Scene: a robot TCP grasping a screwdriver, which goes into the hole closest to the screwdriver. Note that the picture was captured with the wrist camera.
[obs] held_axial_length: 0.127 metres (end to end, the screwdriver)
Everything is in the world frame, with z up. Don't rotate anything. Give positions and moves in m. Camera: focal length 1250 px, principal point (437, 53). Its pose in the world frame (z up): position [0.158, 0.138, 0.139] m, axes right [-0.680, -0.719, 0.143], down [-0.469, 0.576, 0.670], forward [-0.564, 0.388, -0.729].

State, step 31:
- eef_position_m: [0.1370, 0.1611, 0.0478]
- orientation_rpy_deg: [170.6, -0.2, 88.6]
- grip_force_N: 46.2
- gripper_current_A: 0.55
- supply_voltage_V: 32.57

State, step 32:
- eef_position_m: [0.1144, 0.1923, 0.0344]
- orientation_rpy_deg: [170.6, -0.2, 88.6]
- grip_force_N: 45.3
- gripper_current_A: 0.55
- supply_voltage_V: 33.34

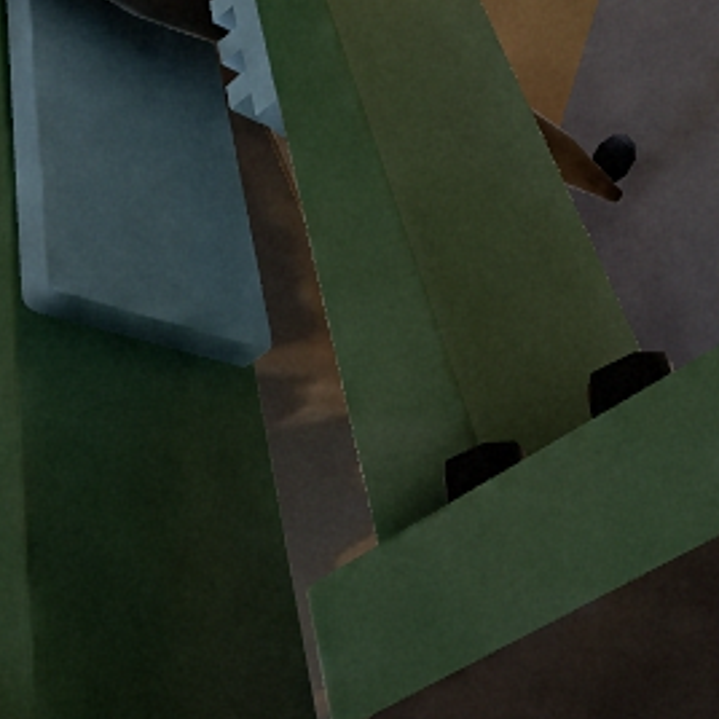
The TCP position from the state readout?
[0.1144, 0.1923, 0.0344]

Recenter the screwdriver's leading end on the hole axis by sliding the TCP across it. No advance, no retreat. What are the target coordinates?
[0.1144, 0.1918, 0.0280]
